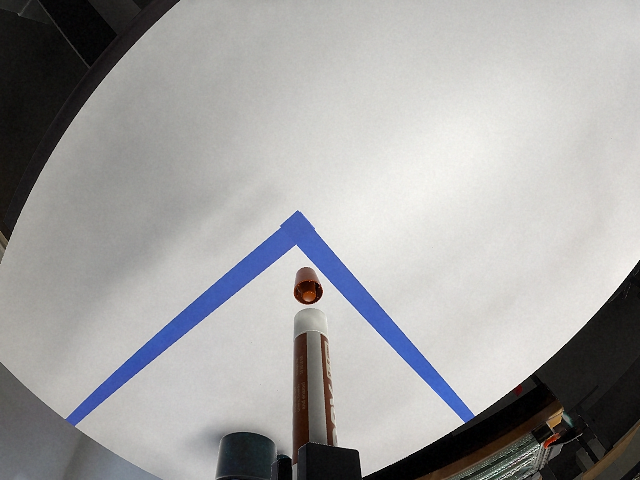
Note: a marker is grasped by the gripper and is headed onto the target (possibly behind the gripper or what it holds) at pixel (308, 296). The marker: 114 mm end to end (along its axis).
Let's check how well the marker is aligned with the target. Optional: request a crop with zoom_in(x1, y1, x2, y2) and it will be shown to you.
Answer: zoom_in(240, 260, 360, 380)
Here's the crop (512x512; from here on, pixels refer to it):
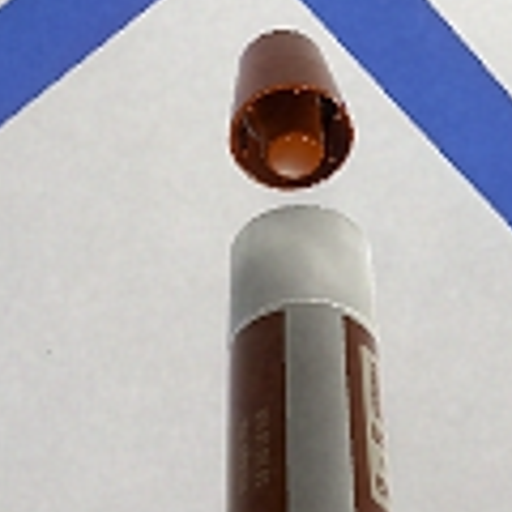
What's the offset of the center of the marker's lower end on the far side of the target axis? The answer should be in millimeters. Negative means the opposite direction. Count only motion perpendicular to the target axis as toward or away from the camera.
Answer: -5.1
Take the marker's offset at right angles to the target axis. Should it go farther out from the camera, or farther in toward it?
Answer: Farther out from the camera, 5.1 mm.
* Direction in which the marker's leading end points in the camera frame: [-0.04, -0.50, 0.87]
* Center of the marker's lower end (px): (300, 254)
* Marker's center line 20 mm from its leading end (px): (304, 374)
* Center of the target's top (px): (294, 157)
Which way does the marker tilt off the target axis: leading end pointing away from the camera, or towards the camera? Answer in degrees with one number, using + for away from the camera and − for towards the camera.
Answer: -7.9
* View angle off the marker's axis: 44.6°
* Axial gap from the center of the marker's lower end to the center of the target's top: 31.4 mm
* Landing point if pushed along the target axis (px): (283, 128)
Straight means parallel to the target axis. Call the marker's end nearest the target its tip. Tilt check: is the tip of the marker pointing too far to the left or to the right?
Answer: right
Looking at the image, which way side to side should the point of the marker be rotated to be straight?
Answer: Left
